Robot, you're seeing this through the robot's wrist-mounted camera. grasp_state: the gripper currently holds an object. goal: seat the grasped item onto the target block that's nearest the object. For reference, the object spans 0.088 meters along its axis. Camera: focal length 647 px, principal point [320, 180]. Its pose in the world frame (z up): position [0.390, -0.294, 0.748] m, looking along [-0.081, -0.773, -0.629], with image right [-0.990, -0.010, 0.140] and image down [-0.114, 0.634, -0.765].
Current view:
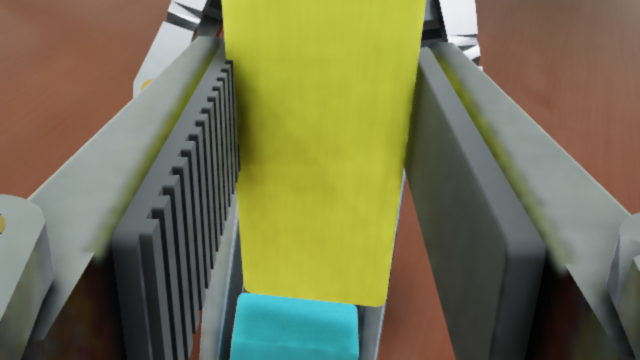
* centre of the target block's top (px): [297, 320]
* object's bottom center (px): [317, 277]
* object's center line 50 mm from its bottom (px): [324, 63]
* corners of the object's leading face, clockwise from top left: [256, 247], [387, 261], [384, 309], [244, 294]
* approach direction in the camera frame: [-0.14, 0.76, 0.63]
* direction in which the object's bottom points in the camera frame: [-0.02, 0.77, 0.63]
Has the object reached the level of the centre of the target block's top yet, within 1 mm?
no
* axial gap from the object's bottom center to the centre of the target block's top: 18 mm
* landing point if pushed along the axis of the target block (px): [306, 330]
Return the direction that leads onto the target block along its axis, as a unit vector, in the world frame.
[0.00, 0.00, -1.00]
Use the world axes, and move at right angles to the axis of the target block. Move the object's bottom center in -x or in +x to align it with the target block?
+x
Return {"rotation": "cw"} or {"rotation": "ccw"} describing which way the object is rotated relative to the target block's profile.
{"rotation": "cw"}
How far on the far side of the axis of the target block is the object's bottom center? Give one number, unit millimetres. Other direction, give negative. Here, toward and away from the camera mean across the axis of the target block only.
-2
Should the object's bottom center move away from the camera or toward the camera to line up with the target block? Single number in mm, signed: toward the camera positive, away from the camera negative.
-2
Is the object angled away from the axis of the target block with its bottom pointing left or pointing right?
right
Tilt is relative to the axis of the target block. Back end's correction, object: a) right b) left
a
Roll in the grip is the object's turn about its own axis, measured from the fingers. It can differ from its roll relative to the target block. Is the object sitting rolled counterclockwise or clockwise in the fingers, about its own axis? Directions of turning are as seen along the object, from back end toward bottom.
clockwise
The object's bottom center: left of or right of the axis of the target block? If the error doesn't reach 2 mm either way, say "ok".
right
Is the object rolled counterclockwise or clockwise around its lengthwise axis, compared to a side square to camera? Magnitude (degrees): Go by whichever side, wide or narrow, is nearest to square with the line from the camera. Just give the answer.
clockwise, 6°
